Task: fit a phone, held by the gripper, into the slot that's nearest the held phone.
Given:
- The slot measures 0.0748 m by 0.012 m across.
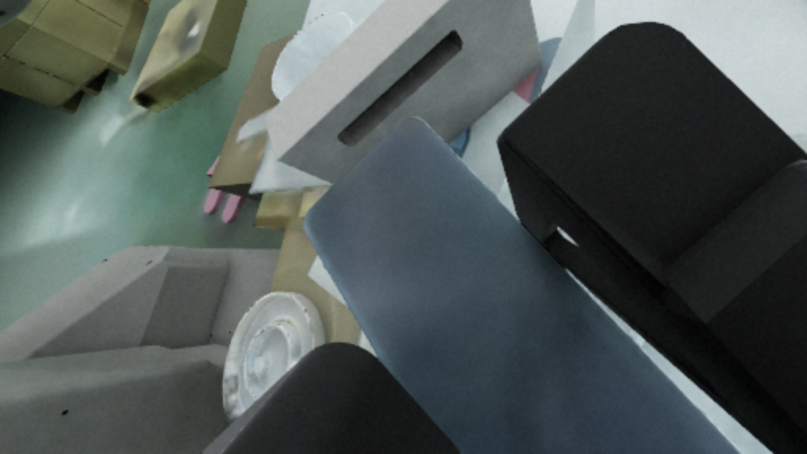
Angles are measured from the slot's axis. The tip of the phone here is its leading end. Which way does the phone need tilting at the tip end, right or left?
Right

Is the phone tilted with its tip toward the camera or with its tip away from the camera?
It's tilted 11° with its tip toward the camera.

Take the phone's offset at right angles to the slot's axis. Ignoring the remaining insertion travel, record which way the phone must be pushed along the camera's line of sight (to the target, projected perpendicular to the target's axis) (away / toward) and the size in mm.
Toward, 7 mm

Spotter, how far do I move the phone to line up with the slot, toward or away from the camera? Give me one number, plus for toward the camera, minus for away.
+7 mm

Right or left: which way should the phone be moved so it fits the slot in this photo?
right

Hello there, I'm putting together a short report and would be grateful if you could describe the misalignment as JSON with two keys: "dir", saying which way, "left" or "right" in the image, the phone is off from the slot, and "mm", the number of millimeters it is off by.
{"dir": "left", "mm": 35}

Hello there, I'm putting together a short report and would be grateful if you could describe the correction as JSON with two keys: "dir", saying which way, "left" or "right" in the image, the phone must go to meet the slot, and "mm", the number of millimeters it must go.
{"dir": "right", "mm": 35}
